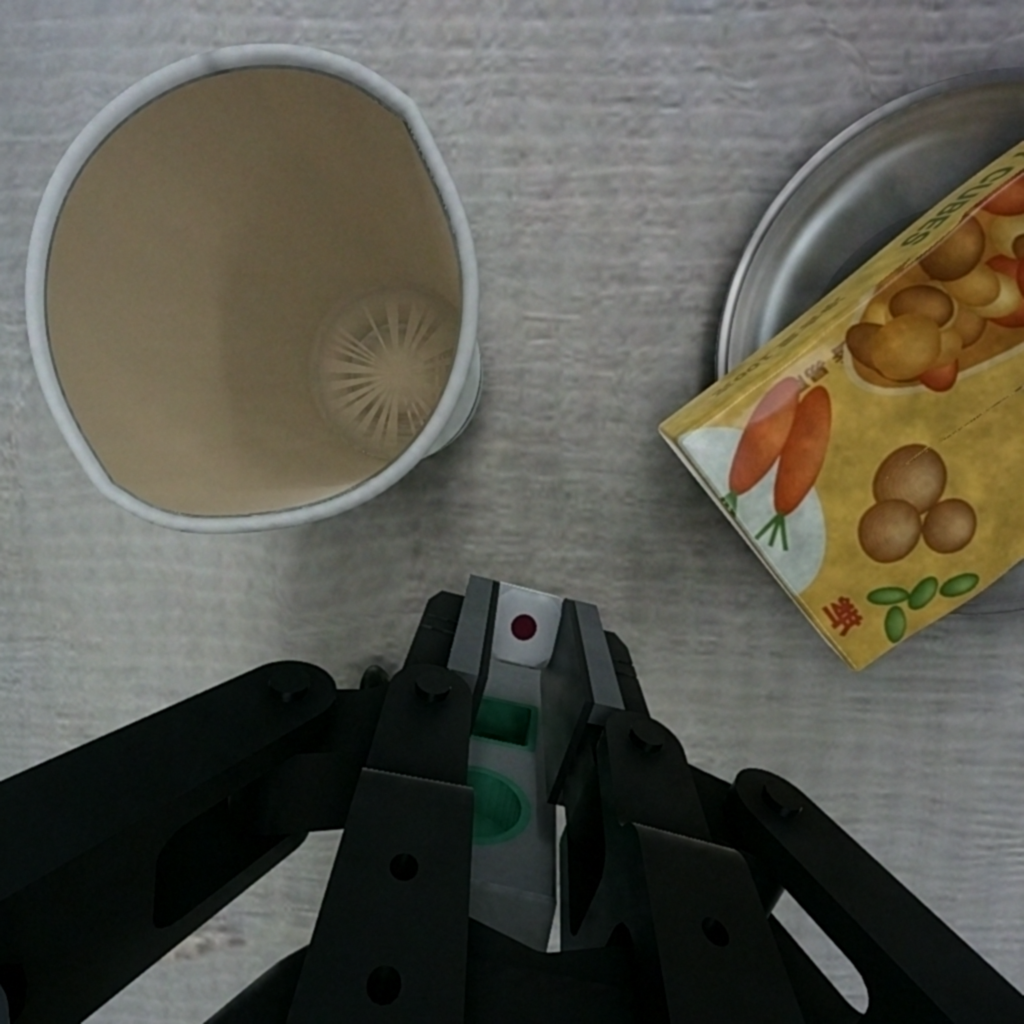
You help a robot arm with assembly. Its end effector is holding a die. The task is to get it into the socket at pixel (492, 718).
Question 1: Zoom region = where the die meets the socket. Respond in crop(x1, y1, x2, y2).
crop(270, 500, 640, 870)
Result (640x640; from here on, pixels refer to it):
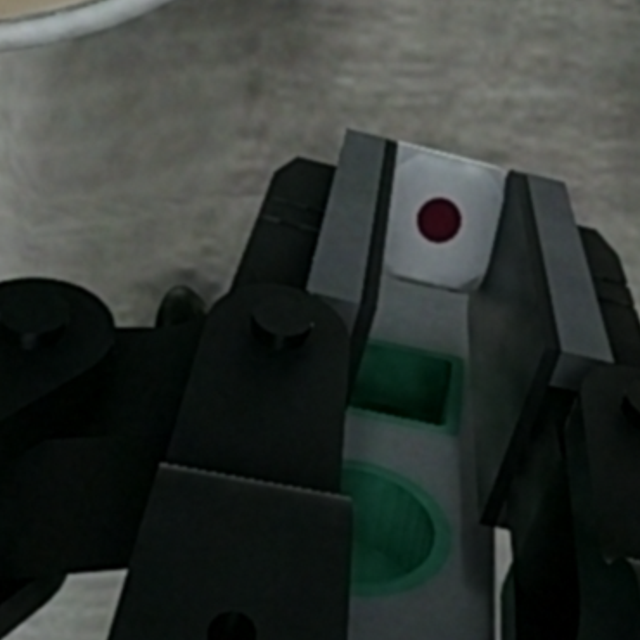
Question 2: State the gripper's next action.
Swing the die's tail end 3° to the left and 13° nearer to the camera, pivoting on its leading end. Twist it 8° clockwise, as seen from its tail end. Shift the die 1.6 mm to the left and 11.8 mm further from the camera. Then guide it straight in.
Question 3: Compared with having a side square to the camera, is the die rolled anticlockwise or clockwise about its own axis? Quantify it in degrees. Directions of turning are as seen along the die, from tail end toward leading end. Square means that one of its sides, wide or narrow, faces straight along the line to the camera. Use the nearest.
8° anticlockwise
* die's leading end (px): [416, 271]
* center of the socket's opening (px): [385, 378]
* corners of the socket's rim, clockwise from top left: [333, 335], [452, 361], [445, 427], [309, 397]
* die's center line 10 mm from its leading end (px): [435, 198]
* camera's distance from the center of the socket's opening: 15.1 cm
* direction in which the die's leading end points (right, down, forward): [-0.25, 0.96, -0.10]
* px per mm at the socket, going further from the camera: 3.4
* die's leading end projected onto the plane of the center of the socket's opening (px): [388, 423]
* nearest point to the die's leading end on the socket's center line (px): [411, 238]
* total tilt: 14°
